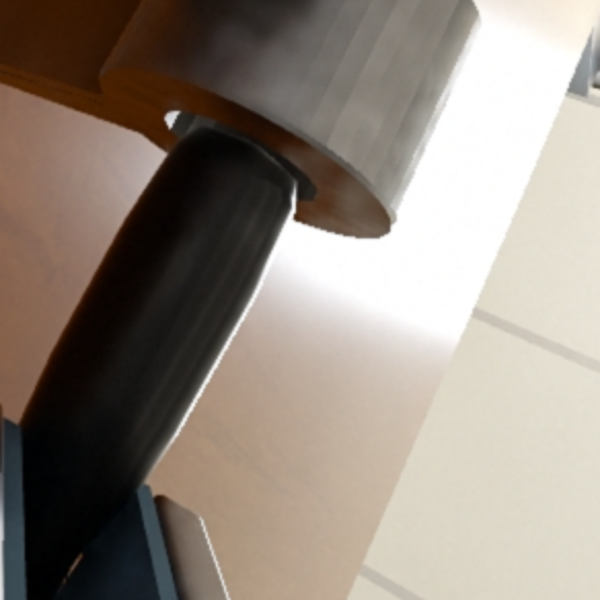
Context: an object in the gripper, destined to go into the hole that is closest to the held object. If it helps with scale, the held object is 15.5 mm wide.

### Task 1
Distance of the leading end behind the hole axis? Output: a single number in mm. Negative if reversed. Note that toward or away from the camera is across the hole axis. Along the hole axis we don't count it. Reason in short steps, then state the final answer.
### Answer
Leading end at (253, 143), hole at (240, 157)
Gap along the axis ≈ 1.5 mm
Pushed straight in, it lands at (259, 131)
Its miss has a component of 32.1 px toward the viewer
Scale that way ≈ 2.34 px/mm
Offset = 32.1 / 2.34 = 13.7 mm
Answer: -13.7
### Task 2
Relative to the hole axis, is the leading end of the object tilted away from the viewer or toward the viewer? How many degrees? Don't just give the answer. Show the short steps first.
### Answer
If it were straight, the object would be seen about 75° from end-on
It's seen about 86° from end-on
Its rear end leans 86 - 75 = 11° away from the viewer, so its leading end points toward the viewer
Answer: 11° toward
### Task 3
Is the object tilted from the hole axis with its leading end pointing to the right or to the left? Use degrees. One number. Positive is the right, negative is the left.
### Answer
2
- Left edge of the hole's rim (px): (164, 116)
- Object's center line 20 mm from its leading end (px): (158, 312)
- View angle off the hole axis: 76°
